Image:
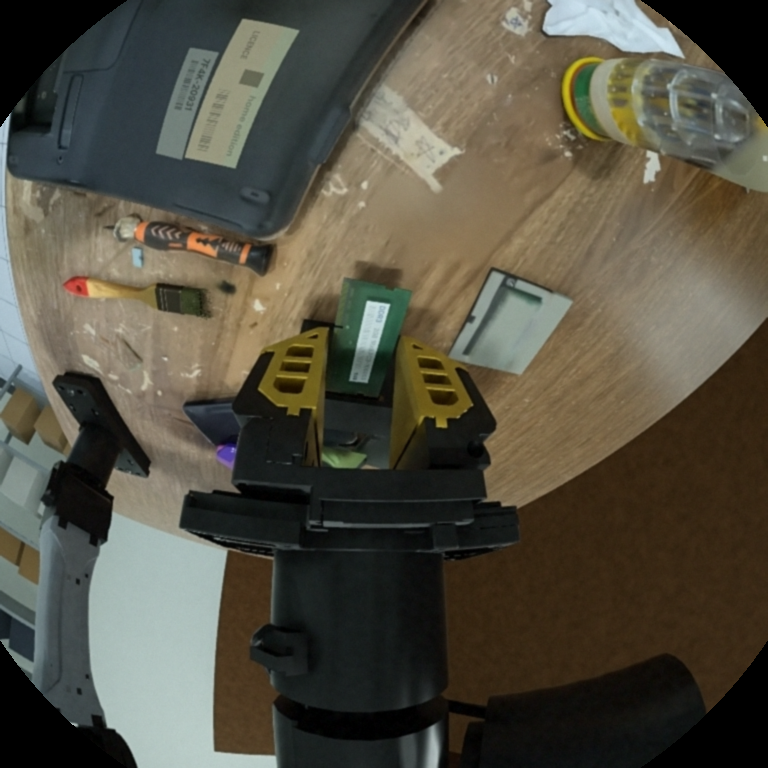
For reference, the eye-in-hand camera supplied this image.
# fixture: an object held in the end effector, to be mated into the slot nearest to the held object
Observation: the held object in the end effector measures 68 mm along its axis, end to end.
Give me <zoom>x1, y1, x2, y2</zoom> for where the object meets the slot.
<zoom>240, 230, 430, 420</zoom>
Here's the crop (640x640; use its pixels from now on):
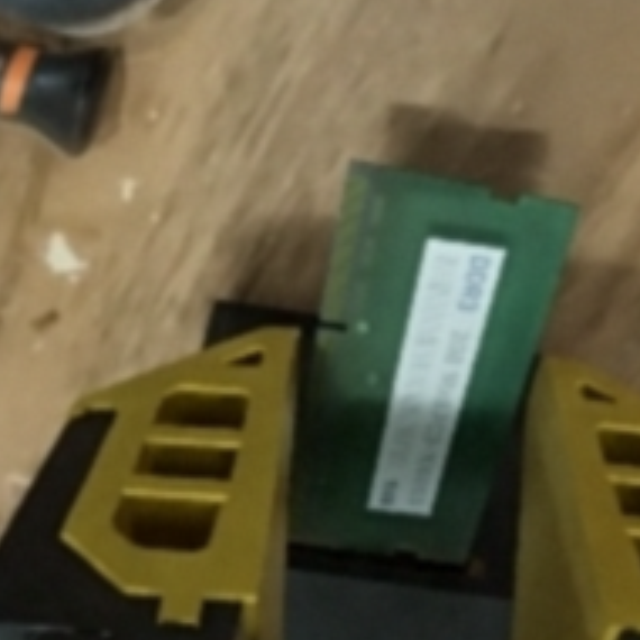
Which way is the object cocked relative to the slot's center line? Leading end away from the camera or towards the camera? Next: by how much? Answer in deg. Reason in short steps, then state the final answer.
Leading end at (374, 551)
50 mm back along its center line: (437, 299)
If it were straight, that would be at (442, 307)
The difference has a component of 7.2 px away from the camera
At about 4.1 px/mm, that's 7.2 / 4.1 = 1.8 mm
Its rear end leans asin(1.8 / 50) = 2° that way, so its leading end points towards the camera
Final answer: towards, 2 deg
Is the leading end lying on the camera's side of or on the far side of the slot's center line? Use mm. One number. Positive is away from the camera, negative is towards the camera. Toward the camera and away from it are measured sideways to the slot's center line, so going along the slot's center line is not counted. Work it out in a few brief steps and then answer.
Leading end at (374, 551), slot at (374, 551)
Gap along the axis ≈ 2.0 mm
Pushed straight in, it lands at (372, 559)
Its miss has a component of 7.6 px towards the camera
Scale that way ≈ 4.42 px/mm
Offset = 7.6 / 4.42 = 1.7 mm
Final answer: -1.7
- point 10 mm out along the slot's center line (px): (385, 511)
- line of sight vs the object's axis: 45 deg
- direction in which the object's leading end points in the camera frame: [-0.24, 0.70, 0.67]
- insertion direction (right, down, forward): [-0.25, 0.67, 0.69]
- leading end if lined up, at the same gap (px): (376, 543)
